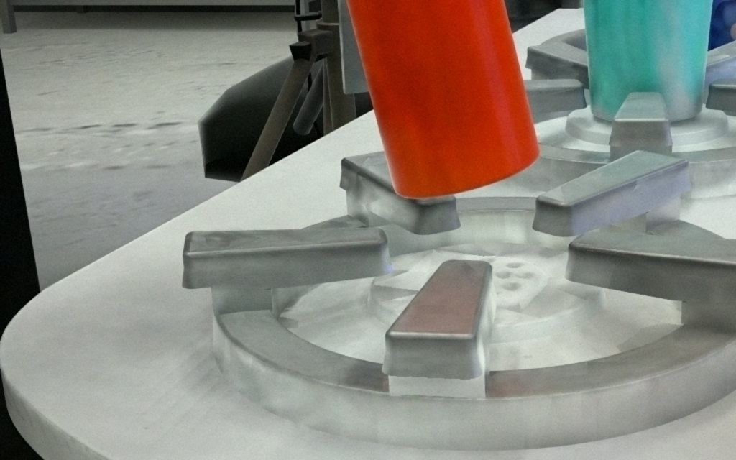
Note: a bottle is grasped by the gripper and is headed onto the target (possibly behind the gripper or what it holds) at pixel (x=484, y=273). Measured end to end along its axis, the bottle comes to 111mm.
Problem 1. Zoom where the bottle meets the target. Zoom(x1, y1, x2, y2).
zoom(270, 0, 690, 420)
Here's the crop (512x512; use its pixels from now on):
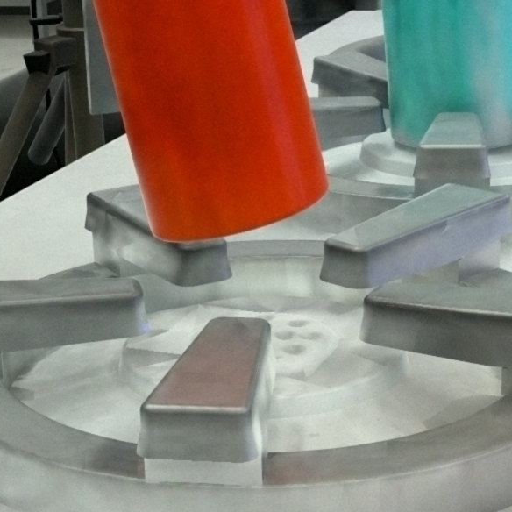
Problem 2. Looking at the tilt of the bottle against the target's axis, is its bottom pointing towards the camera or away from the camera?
towards
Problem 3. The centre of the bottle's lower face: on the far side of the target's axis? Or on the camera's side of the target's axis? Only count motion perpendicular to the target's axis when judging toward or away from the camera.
far side
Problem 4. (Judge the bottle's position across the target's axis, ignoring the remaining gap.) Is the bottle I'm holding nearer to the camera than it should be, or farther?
It's farther than it should be.
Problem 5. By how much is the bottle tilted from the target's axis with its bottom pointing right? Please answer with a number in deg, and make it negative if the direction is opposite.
13
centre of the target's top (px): (261, 333)
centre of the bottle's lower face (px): (240, 213)
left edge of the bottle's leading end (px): (152, 235)
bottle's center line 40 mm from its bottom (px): (187, 13)
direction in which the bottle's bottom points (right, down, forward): [0.27, 0.93, 0.24]
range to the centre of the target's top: 30.4 cm
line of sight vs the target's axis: 70°
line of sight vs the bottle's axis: 77°
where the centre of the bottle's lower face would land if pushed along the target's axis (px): (244, 327)
